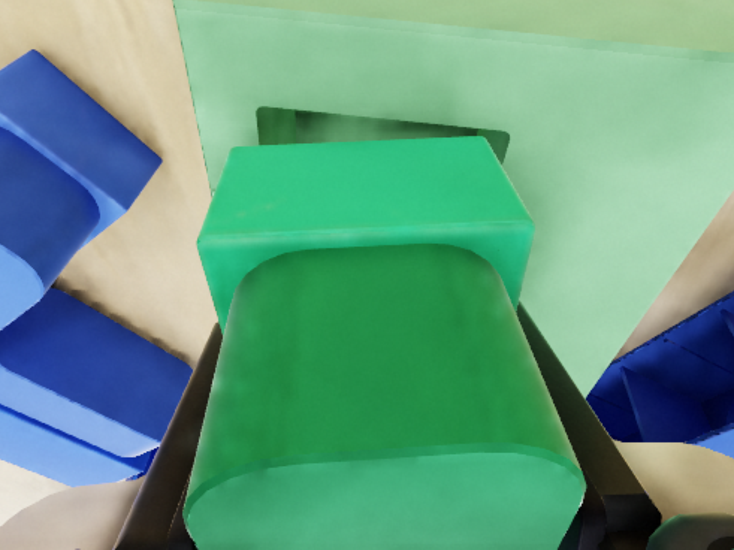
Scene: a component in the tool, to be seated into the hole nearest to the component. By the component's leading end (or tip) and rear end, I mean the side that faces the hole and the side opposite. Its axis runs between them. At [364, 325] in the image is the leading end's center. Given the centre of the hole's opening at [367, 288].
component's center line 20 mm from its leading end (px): [373, 438]
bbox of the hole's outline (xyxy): [254, 105, 512, 396]
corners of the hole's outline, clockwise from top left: [254, 105], [512, 131], [433, 396], [283, 379]
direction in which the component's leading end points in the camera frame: [-0.06, -0.62, 0.78]

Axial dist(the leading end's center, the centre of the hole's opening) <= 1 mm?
no
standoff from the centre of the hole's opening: 10 mm
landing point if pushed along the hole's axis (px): [370, 281]

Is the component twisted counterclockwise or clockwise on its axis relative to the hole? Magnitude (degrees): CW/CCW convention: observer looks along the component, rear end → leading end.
5 deg counterclockwise

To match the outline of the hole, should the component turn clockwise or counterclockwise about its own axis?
clockwise

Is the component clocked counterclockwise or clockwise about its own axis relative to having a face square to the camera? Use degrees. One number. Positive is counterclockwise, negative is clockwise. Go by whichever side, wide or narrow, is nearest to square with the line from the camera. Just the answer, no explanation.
-2

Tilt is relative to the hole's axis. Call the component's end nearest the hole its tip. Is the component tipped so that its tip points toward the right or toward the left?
Its tip points toward the left.

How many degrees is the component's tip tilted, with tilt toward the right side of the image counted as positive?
-8°

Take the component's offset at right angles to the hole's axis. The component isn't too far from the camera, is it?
No, it isn't.

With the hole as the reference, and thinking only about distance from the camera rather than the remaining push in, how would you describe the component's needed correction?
Further from the camera

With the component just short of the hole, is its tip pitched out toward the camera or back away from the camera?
Back away from the camera

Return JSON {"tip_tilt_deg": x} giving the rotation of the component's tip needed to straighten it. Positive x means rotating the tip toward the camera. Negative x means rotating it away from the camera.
{"tip_tilt_deg": 6}
